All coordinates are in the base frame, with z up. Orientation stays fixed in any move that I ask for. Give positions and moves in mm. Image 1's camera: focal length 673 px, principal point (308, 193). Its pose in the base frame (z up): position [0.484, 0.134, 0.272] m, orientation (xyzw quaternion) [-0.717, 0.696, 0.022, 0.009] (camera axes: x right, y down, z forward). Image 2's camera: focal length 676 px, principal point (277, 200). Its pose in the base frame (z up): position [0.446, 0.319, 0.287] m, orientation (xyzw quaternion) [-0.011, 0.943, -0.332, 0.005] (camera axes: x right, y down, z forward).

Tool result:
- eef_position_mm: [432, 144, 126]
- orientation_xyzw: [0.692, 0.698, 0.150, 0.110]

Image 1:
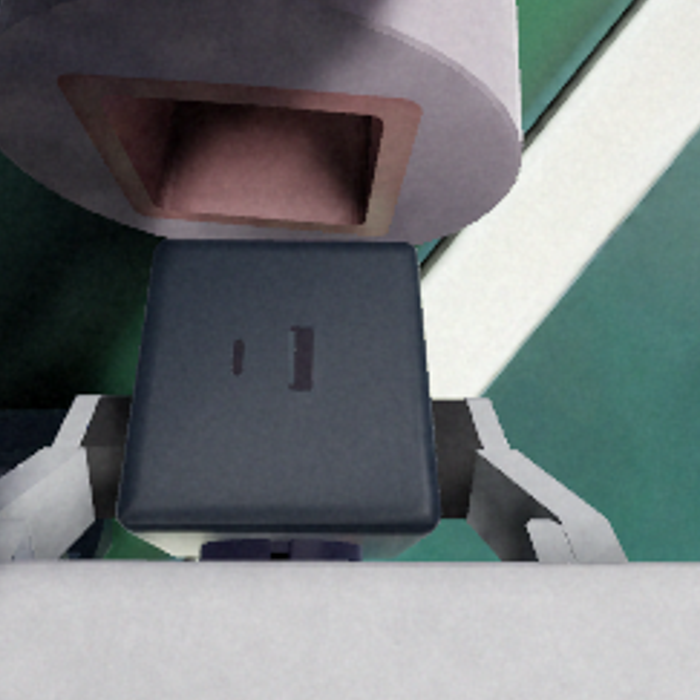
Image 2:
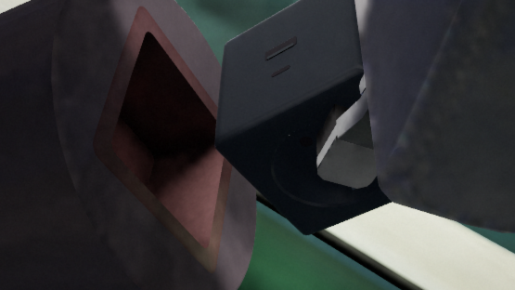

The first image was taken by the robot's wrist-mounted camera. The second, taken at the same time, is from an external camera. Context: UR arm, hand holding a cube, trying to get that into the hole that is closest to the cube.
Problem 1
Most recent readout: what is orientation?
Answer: [0.692, 0.698, 0.150, 0.110]
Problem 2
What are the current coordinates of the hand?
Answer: [432, 144, 126]
